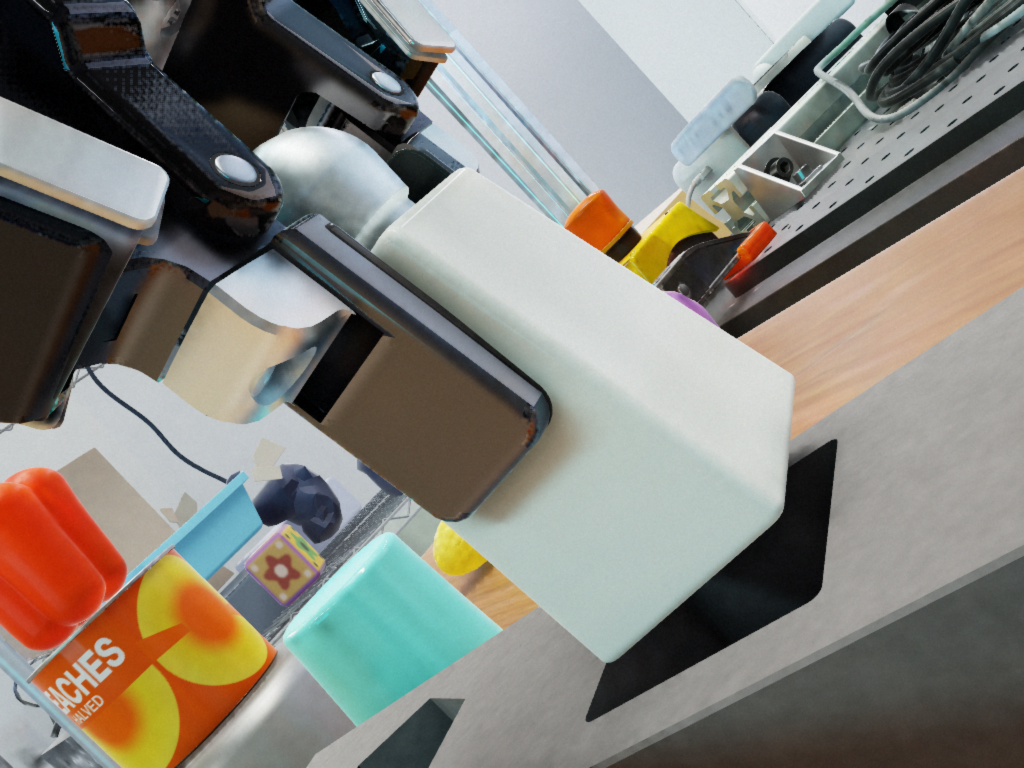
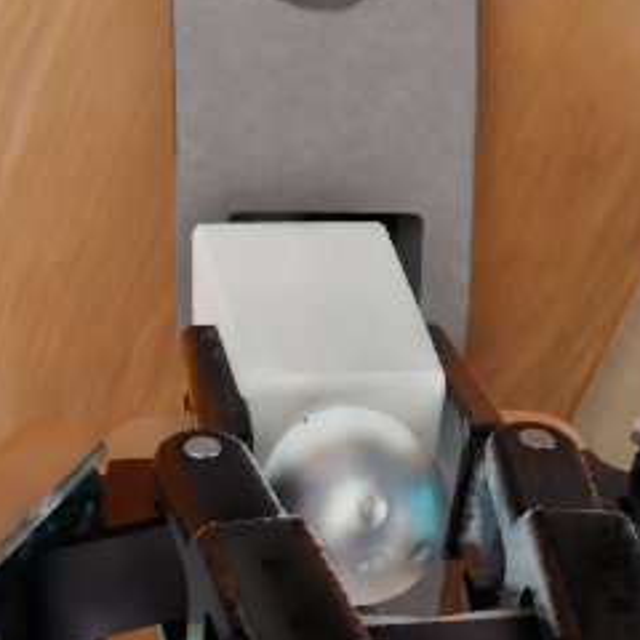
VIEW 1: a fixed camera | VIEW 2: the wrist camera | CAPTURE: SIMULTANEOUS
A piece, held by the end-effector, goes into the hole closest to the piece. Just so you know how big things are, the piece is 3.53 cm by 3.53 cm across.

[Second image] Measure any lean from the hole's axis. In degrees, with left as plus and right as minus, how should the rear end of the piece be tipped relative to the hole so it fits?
+4°
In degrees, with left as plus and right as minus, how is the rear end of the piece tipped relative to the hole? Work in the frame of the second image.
-4°
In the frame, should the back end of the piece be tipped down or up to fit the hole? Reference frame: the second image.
up
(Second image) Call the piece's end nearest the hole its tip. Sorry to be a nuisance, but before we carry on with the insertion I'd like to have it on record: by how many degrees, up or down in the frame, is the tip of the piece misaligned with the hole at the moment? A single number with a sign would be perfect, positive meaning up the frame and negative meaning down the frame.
+9°
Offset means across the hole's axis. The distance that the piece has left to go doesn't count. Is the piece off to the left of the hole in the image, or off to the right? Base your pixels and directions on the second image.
It's off to the left.
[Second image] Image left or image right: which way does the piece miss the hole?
Image left
